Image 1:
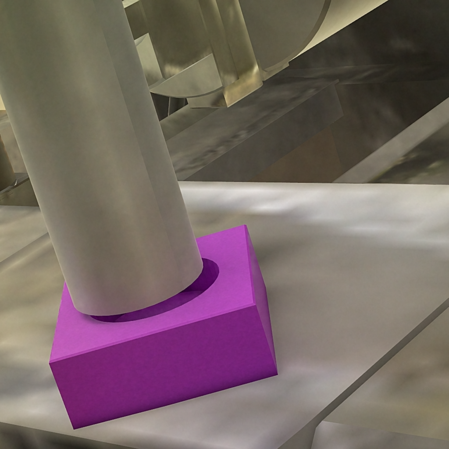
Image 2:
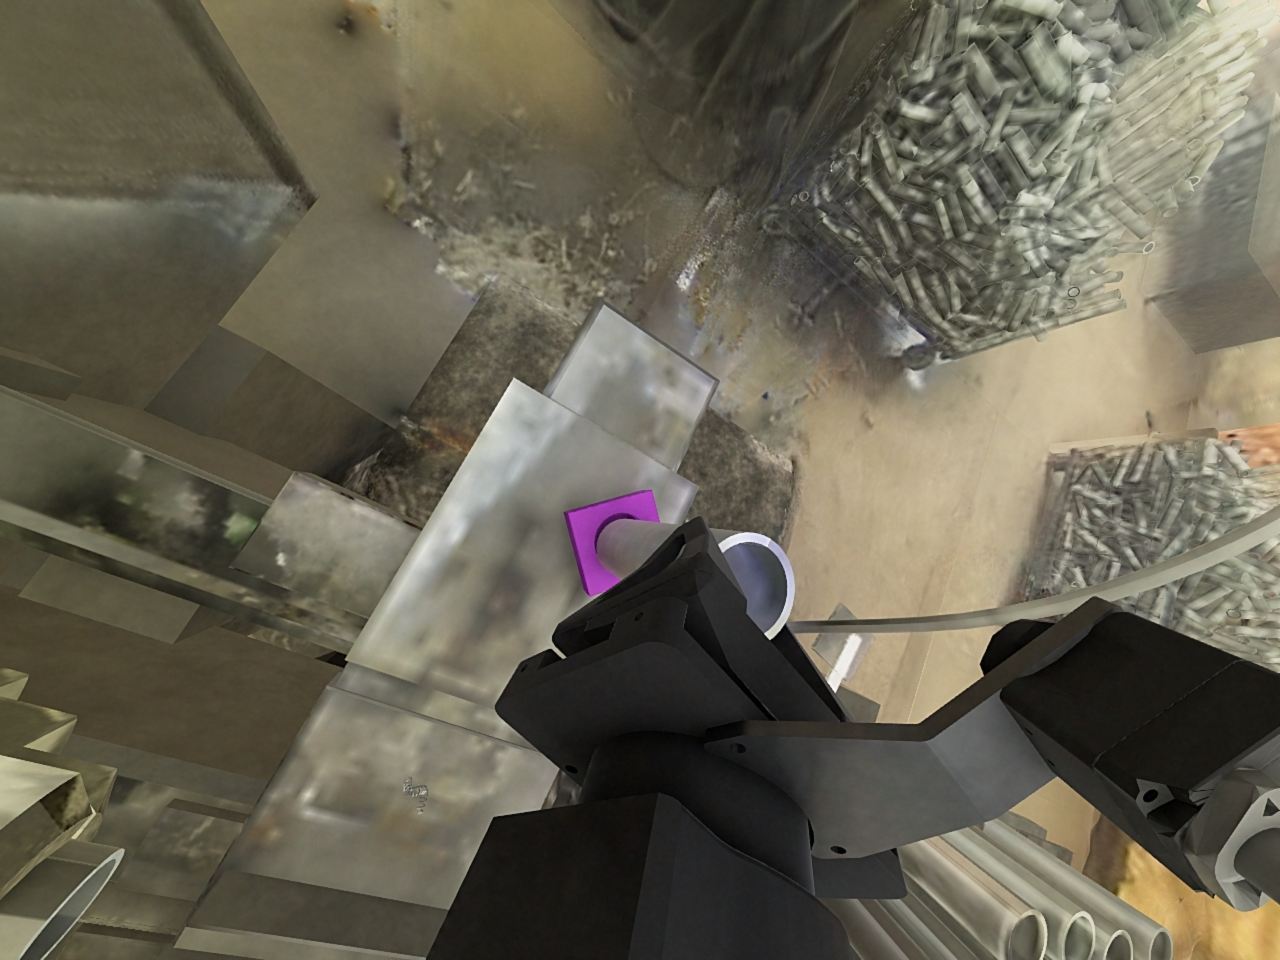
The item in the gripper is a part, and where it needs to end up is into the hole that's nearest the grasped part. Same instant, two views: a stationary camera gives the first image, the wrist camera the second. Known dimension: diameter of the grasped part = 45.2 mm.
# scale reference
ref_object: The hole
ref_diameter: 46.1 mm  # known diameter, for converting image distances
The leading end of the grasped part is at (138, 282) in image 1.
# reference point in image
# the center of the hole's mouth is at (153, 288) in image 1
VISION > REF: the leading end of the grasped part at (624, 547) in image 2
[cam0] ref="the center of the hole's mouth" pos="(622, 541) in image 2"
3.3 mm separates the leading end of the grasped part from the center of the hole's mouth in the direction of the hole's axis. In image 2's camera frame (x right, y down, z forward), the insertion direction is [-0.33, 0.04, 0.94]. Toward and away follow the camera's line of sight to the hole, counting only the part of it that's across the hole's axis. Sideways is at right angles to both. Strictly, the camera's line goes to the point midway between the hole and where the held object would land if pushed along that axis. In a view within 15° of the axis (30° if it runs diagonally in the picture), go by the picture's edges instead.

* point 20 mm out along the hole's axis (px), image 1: (134, 235)
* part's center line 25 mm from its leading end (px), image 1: (115, 215)
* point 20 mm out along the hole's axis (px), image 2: (630, 544)
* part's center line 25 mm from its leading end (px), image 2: (634, 550)
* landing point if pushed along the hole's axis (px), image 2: (623, 546)
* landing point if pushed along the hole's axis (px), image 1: (141, 291)

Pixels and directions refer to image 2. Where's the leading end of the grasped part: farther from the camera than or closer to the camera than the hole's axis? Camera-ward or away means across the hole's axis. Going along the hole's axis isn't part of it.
farther

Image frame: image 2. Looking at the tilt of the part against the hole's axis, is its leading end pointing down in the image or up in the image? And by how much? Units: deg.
1° down

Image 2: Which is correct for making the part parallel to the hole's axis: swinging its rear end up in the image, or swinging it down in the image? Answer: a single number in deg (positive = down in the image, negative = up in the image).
+1

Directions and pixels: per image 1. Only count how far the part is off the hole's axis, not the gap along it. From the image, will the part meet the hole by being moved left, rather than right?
No

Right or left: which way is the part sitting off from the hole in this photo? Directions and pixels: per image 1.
left

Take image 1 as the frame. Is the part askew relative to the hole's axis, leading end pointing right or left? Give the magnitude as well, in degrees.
1° left

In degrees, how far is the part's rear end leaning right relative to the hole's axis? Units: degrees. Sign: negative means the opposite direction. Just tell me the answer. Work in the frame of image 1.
+1
